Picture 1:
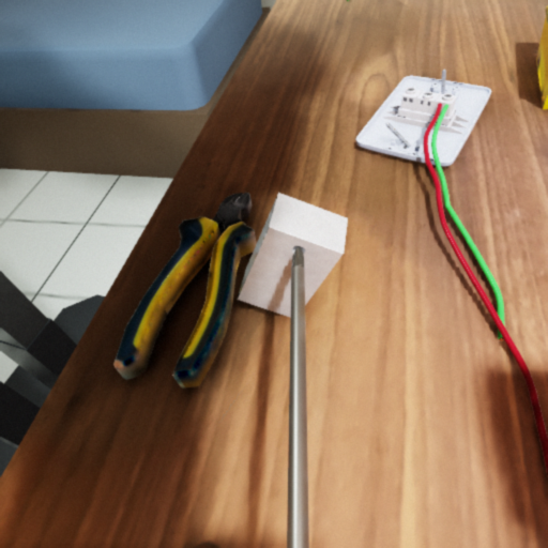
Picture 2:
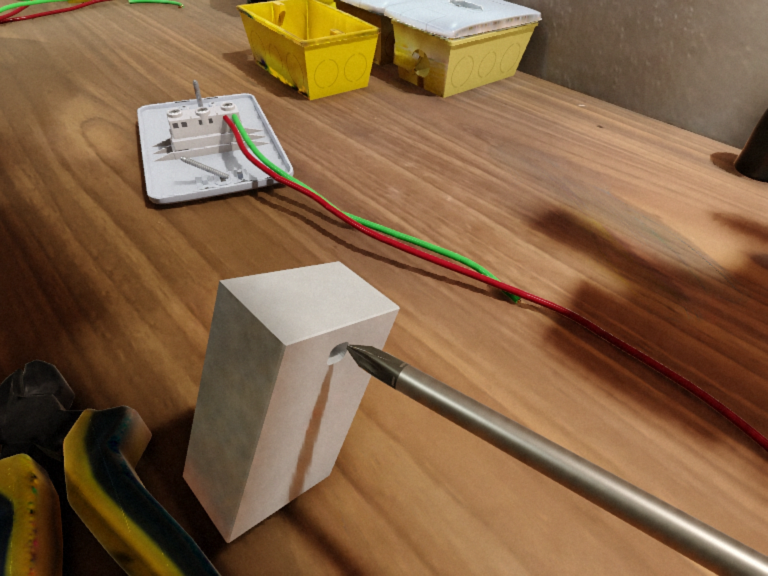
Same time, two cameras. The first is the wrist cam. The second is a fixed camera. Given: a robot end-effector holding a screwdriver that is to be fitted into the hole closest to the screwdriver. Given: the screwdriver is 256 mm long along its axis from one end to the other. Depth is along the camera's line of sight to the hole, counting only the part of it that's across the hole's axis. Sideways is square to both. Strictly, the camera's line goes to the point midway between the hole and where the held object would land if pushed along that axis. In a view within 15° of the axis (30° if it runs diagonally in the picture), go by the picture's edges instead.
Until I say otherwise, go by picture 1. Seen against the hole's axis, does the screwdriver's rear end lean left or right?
right
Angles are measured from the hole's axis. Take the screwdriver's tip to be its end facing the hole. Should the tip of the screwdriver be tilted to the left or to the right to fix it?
The tip should be tilted to the right.
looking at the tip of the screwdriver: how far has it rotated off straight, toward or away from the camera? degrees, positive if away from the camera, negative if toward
+8°
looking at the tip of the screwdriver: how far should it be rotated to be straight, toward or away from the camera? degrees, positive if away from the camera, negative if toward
-8°
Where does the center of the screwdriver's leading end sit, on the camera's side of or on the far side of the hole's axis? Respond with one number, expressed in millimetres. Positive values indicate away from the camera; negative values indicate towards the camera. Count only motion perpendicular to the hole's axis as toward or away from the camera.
-5.2
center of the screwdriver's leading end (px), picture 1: (298, 247)
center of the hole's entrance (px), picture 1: (298, 250)
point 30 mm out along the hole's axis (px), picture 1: (288, 301)
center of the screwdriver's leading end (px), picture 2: (347, 346)
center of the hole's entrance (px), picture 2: (338, 353)
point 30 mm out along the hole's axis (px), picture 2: (435, 441)
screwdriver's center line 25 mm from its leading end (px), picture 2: (445, 401)
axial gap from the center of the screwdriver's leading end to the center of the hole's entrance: 3.1 mm
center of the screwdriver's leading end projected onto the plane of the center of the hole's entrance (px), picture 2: (339, 338)
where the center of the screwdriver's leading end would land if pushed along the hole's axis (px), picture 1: (299, 243)
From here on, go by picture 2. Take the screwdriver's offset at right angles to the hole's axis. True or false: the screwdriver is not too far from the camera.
True
